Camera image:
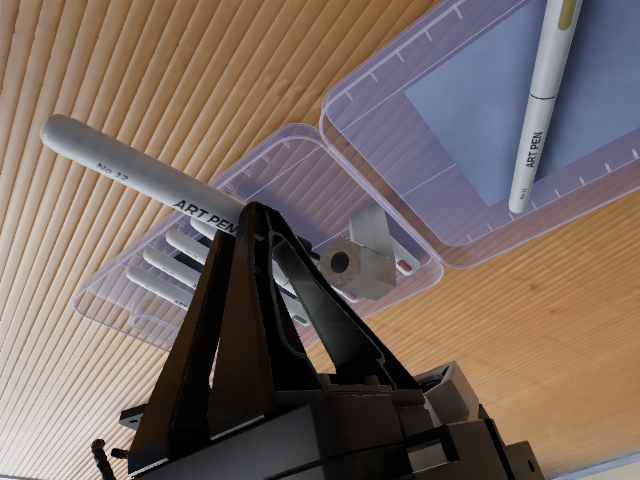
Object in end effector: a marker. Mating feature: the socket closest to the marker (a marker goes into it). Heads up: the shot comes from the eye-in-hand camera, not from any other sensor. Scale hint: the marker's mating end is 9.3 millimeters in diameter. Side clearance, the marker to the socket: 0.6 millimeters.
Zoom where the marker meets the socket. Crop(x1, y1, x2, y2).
crop(280, 210, 400, 330)
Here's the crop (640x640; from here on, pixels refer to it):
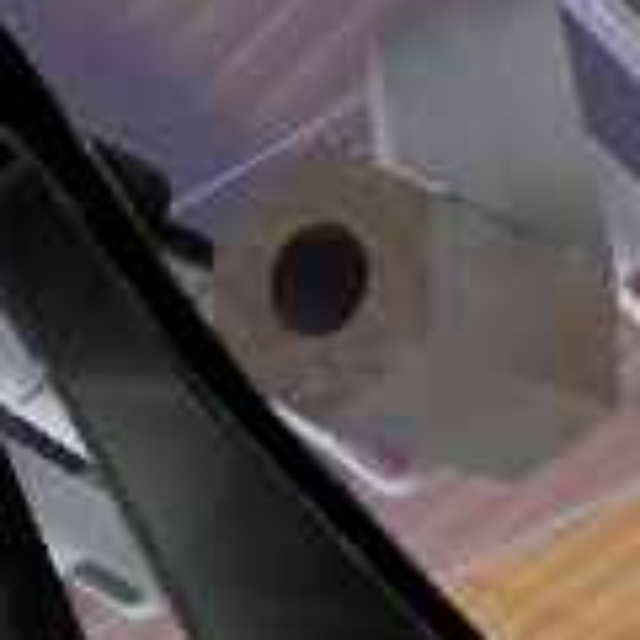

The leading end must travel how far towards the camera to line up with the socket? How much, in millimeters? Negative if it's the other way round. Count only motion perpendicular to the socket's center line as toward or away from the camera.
-12.1
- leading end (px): (211, 258)
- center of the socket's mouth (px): (318, 279)
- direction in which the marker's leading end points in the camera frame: [0.67, 0.34, 0.66]
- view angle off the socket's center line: 36°
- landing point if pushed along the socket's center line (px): (421, 333)
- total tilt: 10°
